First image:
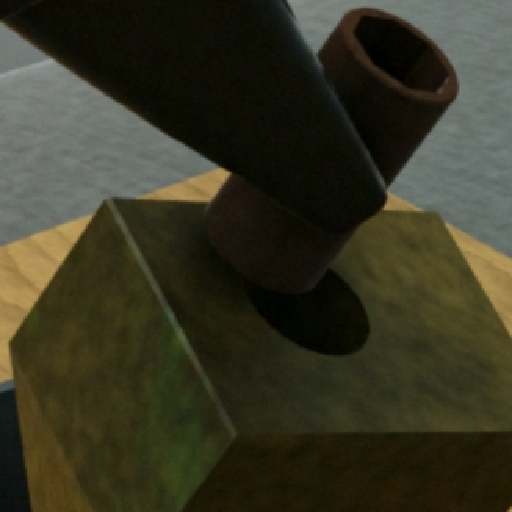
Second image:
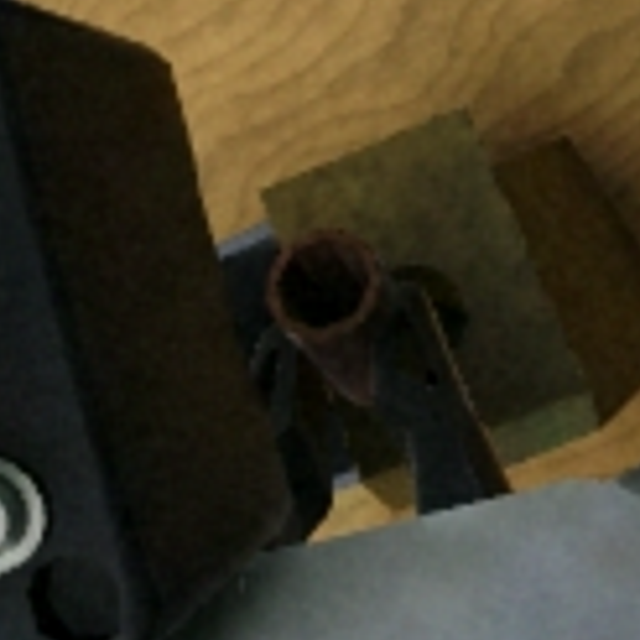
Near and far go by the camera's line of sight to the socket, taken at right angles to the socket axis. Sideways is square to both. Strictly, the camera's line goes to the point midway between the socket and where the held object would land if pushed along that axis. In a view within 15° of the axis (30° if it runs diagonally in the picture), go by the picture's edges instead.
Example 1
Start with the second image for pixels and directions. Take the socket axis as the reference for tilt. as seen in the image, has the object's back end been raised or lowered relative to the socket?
it's been raised.
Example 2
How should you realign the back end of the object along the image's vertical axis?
Tilt it down
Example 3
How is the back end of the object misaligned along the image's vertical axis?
Tilted up
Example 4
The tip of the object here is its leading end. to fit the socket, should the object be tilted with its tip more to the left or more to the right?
left
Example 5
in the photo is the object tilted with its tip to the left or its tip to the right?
right
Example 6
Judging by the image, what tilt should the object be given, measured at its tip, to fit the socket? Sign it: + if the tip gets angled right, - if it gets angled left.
-3°
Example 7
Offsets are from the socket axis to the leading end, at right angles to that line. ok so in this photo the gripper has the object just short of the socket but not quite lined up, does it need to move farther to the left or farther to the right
farther to the right
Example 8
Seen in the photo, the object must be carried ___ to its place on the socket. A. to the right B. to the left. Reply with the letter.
A
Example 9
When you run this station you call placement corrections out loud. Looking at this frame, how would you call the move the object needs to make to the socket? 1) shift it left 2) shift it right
2
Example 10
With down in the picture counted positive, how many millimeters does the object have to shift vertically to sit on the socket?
-7 mm
